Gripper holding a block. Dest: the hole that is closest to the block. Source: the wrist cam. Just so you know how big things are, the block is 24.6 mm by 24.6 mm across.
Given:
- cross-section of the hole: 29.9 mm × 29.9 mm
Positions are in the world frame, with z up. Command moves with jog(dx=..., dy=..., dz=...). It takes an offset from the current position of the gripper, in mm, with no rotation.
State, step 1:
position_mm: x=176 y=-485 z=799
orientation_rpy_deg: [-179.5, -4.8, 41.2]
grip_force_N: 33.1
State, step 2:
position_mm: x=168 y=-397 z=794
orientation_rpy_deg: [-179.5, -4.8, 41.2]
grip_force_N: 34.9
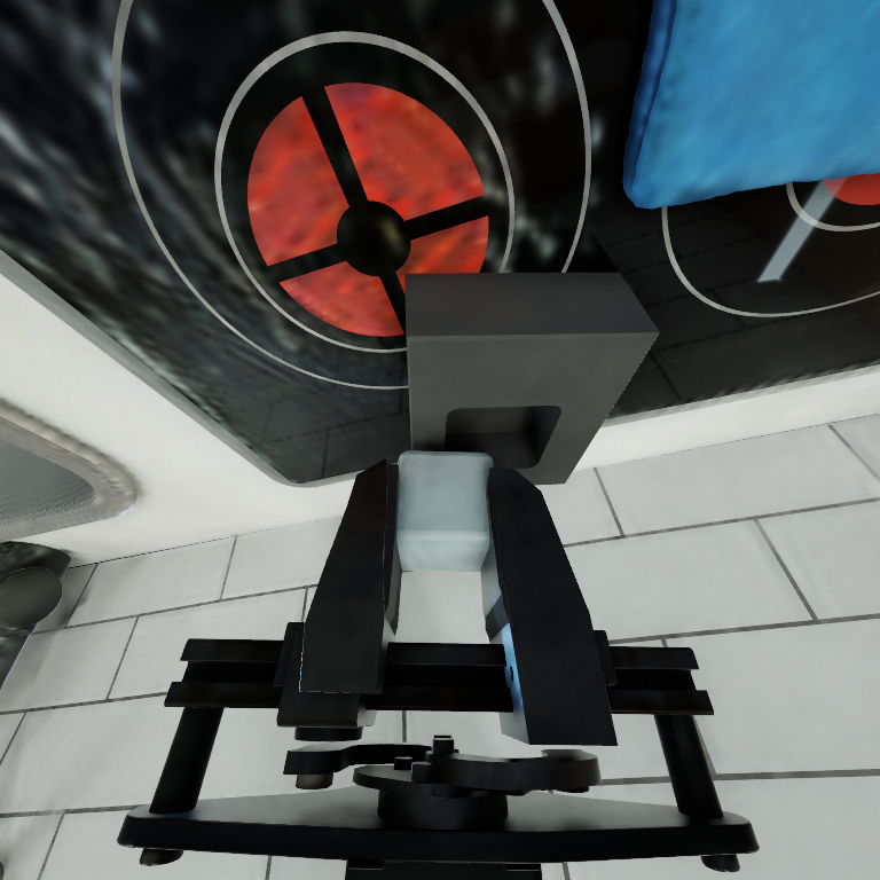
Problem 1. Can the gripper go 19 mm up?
jog(dx=0, dy=0, dz=19)
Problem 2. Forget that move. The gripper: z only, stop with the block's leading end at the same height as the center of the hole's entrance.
jog(dx=0, dy=0, dz=-5)
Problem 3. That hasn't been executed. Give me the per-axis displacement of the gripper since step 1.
x=-8 y=88 z=-5
